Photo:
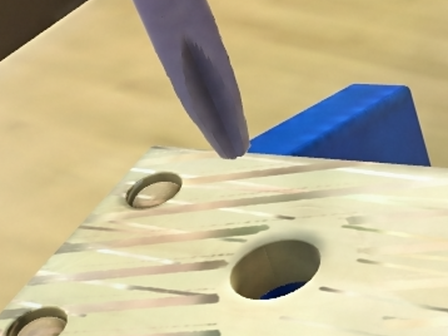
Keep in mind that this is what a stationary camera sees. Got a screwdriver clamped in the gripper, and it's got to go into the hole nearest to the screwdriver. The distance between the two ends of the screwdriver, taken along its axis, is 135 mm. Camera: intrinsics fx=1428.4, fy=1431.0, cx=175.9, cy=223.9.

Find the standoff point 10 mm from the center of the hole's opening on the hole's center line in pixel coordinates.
[257, 218]
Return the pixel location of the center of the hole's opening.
[274, 268]
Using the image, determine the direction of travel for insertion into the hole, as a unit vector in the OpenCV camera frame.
[0.31, 0.78, 0.54]
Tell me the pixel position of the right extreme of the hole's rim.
[319, 252]
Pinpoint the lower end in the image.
[236, 152]
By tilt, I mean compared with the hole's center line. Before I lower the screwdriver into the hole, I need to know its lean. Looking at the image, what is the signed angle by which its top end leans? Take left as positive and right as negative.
3°
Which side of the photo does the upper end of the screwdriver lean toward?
The left.
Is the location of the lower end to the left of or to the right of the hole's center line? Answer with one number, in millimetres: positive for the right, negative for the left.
+0.4
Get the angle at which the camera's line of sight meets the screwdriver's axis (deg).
59
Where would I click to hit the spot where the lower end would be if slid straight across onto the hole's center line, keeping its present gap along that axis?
[230, 145]
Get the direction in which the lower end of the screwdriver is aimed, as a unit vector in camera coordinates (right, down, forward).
[0.36, 0.75, 0.55]
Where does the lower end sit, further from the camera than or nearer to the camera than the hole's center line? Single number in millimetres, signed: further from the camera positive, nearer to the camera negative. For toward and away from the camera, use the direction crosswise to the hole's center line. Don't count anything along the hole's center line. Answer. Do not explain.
-2.4
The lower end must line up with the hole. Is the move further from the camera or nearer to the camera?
further
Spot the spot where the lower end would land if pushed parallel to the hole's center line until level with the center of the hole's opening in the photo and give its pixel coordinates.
[280, 275]
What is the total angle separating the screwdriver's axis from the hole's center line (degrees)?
3
